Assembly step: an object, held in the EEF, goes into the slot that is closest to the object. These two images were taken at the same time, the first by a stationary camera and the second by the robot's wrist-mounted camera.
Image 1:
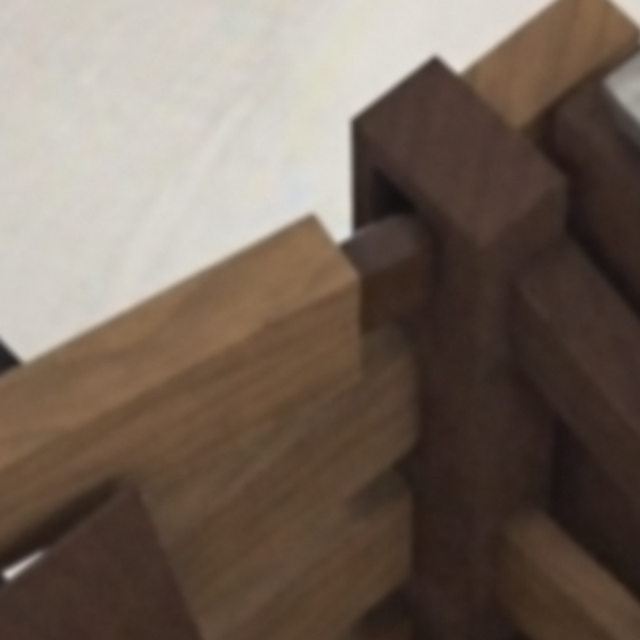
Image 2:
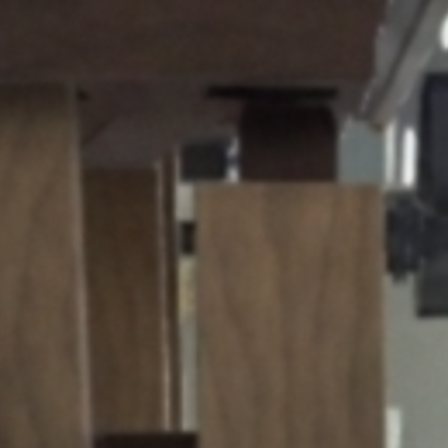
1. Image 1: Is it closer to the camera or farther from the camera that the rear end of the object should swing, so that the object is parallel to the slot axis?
closer
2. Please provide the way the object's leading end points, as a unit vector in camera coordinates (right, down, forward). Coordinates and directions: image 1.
[0.85, -0.45, 0.26]
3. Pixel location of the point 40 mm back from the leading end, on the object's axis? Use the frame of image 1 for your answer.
(80, 433)
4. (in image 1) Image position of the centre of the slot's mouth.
(394, 222)
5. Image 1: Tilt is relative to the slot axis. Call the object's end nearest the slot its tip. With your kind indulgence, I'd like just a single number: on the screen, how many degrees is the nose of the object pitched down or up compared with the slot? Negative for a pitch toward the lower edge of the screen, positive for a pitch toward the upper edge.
-10°
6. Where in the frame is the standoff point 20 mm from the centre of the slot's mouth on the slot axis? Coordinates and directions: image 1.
(246, 337)
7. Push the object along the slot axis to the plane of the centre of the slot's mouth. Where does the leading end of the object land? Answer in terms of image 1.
(429, 246)
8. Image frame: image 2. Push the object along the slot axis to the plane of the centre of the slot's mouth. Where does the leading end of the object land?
(286, 103)
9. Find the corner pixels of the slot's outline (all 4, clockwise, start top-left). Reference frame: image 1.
(375, 168), (413, 205), (412, 276), (375, 239)
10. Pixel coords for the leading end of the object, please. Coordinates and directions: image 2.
(286, 109)
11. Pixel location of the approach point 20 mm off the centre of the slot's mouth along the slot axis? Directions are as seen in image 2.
(272, 270)
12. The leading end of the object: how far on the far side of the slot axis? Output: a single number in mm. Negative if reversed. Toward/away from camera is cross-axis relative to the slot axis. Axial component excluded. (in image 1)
-4
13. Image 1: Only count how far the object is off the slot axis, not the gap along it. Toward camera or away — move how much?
4 mm away from the camera.
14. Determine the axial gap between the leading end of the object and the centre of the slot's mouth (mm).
1 mm
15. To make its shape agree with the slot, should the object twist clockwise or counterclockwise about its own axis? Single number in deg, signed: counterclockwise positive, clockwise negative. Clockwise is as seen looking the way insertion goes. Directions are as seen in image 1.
0
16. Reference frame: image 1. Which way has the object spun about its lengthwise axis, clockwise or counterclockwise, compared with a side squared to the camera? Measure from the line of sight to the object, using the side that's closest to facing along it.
counterclockwise
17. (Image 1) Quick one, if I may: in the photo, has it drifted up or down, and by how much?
Down, 4 mm
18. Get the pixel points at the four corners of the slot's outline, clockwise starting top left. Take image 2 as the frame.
(205, 87), (333, 88), (330, 99), (207, 98)
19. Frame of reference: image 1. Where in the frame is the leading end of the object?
(424, 251)
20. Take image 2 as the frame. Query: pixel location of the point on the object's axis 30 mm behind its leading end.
(290, 357)
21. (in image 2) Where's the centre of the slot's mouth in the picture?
(269, 93)
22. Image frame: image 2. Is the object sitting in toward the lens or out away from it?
out
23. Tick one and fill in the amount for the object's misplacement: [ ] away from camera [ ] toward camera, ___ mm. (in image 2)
Away from camera, 5 mm
